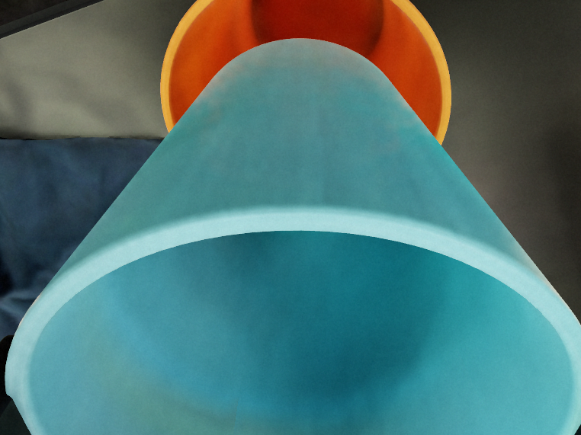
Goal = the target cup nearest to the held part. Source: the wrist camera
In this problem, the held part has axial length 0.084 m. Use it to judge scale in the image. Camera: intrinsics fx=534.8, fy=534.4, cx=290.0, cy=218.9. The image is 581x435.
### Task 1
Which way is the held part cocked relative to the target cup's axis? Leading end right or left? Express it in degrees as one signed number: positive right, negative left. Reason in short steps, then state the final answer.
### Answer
Leading end at (299, 141)
50 mm back along its center line: (298, 271)
If it were straight, that would be at (280, 275)
The difference has a component of 17.3 px right
At about 5.25 px/mm, that's 17.3 / 5.25 = 3.3 mm
Its back end leans asin(3.3 / 50) = 4° that way, so its leading end points left
So: -4

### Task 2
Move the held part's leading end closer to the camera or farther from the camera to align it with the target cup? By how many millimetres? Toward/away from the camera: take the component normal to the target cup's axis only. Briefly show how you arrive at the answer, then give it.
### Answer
Leading end at (299, 141), target cup at (303, 115)
Gap along the axis ≈ 8.9 mm
Pushed straight in, it lands at (302, 124)
Its miss has a component of 9.4 px farther from the camera
Scale that way ≈ 3.25 px/mm
Offset = 9.4 / 3.25 = 2.9 mm
So: 2.9 mm closer

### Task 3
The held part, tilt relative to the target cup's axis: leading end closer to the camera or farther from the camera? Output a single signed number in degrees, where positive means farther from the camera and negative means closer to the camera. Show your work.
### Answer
If it were straight, the held part would be seen about 31° from end-on
It's seen about 29° from end-on
Its back end leans 31 - 29 = 2° closer to the camera, so its leading end points farther from the camera
So: 2
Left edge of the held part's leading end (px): (194, 129)
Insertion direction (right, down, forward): [0.09, -0.63, 0.77]
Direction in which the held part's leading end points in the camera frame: [0.02, -0.61, 0.79]
